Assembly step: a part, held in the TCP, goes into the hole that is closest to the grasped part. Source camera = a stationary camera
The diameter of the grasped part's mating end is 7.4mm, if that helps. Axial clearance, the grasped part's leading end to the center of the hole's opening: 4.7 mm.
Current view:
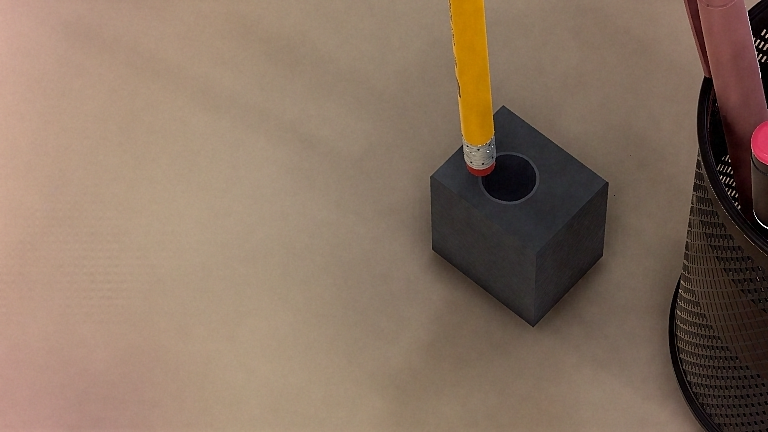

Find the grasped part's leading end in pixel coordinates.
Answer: x=480, y=164
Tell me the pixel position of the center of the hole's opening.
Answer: x=508, y=177
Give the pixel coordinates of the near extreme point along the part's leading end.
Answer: x=480, y=177
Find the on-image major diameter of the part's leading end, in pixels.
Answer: 29 px
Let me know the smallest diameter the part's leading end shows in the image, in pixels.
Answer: 26 px
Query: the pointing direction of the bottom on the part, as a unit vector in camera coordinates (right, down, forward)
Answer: [0.07, 0.42, 0.90]
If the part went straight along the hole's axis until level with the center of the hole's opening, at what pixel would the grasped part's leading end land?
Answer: x=480, y=174
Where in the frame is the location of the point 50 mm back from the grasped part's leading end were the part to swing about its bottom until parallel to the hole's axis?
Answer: x=481, y=45
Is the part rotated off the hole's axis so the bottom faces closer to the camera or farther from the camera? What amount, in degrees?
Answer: farther, 5 degrees
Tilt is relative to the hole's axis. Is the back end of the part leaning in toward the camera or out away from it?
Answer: toward
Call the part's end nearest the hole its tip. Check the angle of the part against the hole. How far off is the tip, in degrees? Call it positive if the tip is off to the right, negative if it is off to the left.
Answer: +2°
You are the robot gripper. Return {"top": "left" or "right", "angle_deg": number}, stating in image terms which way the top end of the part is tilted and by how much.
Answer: {"top": "left", "angle_deg": 2}
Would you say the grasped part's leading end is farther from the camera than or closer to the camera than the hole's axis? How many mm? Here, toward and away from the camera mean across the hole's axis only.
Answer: farther, 0.8 mm
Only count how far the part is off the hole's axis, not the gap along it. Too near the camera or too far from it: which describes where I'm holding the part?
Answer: Too far from it.
